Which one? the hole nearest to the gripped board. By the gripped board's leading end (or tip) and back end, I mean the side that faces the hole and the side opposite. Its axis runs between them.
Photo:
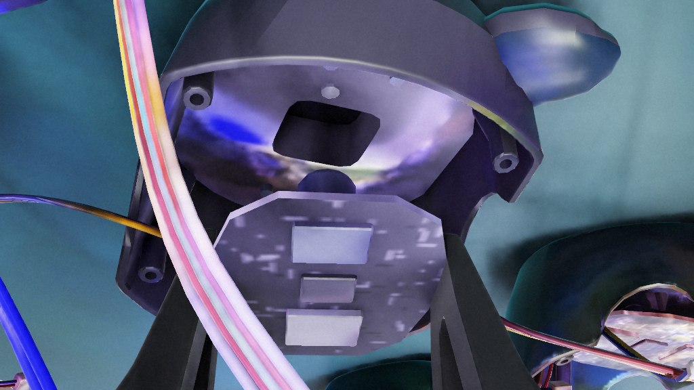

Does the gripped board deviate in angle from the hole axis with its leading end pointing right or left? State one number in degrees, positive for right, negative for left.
0
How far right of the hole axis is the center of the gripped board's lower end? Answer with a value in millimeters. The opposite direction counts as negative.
+0.2
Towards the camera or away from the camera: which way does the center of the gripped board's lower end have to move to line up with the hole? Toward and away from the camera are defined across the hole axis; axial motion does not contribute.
away
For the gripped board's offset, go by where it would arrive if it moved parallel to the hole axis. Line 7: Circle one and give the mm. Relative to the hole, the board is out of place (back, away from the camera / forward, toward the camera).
Forward, toward the camera, 4.9 mm
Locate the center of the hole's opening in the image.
[325, 135]
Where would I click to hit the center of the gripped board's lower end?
[326, 182]
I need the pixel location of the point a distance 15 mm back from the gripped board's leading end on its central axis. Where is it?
[326, 246]
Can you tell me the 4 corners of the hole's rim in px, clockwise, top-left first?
[293, 96], [387, 116], [353, 169], [267, 153]
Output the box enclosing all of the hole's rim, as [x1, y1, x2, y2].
[267, 96, 387, 169]
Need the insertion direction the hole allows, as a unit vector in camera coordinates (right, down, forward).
[-0.02, -0.84, 0.55]
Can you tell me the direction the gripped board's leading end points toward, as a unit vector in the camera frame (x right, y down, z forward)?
[-0.02, -0.84, 0.55]
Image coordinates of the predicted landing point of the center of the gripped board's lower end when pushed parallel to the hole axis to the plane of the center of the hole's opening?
[326, 121]
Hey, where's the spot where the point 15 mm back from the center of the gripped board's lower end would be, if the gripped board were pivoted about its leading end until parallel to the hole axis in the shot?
[327, 246]
